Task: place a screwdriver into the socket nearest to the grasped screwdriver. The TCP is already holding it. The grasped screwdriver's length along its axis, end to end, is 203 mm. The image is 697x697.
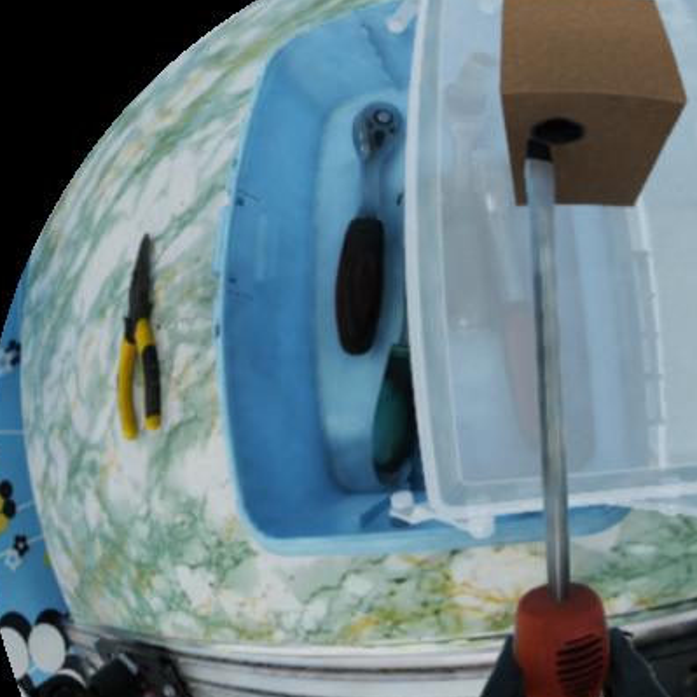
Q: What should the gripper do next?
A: Move the screwdriver 4.5 mm right. Then guide it straight in.
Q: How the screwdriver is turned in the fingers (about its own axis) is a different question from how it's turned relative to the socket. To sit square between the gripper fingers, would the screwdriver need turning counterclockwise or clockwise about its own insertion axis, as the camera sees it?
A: Counterclockwise
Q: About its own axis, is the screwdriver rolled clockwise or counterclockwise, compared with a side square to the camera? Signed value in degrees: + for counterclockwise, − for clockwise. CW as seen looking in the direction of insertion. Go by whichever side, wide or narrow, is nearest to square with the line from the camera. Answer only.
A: -26
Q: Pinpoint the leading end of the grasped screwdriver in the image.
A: (537,142)
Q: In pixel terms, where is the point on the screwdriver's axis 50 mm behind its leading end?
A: (548,356)
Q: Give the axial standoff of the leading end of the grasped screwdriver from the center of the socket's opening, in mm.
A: 2.7 mm
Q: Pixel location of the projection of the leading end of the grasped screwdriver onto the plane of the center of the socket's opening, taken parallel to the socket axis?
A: (537,133)
